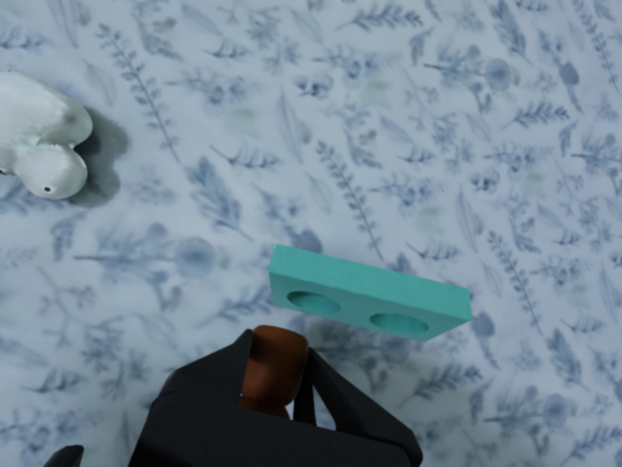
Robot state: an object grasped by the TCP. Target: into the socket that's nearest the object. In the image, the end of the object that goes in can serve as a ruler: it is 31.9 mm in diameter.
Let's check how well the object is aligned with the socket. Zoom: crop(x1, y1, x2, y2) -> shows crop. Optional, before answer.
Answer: crop(160, 257, 370, 467)
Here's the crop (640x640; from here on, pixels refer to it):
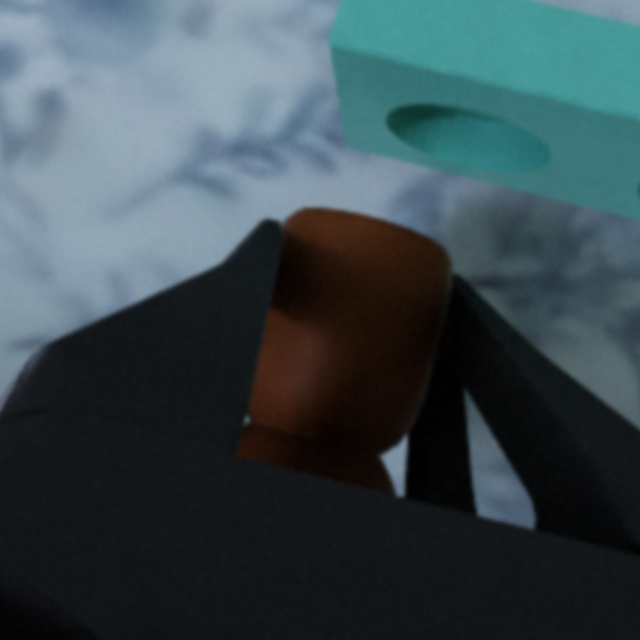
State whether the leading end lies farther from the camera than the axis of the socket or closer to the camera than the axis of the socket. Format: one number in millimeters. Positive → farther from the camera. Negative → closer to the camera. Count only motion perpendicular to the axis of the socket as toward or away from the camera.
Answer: 0
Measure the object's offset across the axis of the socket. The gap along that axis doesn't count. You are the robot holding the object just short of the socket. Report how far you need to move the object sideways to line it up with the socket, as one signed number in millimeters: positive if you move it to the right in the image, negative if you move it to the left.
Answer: +13 mm
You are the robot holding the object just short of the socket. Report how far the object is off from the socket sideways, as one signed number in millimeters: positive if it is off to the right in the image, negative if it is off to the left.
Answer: -13 mm
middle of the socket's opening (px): [467, 140]
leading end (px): [371, 234]
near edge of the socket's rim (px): [478, 111]
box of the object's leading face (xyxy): [290, 204, 453, 260]
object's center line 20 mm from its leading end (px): [337, 356]
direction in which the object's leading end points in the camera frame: [0.22, -0.82, 0.53]
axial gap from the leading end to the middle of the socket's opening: 21 mm
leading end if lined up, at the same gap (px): [441, 253]
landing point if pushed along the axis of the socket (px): [402, 122]
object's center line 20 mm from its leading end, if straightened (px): [337, 356]
